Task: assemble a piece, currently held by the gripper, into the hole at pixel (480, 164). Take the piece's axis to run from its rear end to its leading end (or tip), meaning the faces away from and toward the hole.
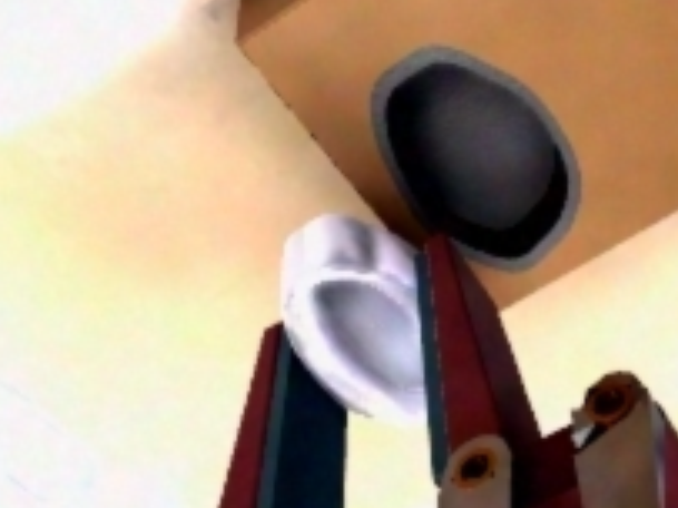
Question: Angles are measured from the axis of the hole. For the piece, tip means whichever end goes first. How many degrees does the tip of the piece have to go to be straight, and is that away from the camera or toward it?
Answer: 3°, away from the camera

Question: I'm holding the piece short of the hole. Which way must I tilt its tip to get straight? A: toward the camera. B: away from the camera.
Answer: B

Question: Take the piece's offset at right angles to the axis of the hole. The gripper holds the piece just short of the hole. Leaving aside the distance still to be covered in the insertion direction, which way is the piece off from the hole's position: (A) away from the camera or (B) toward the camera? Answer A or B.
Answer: A

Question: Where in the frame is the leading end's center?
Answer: (374, 297)

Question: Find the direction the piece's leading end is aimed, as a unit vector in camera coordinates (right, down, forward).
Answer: [-0.09, -0.50, 0.86]

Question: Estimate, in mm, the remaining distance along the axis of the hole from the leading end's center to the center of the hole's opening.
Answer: 6 mm

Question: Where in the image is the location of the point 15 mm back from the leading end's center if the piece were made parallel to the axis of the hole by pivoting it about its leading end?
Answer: (381, 347)

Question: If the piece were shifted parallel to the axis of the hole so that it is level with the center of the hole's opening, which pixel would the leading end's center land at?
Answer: (372, 280)
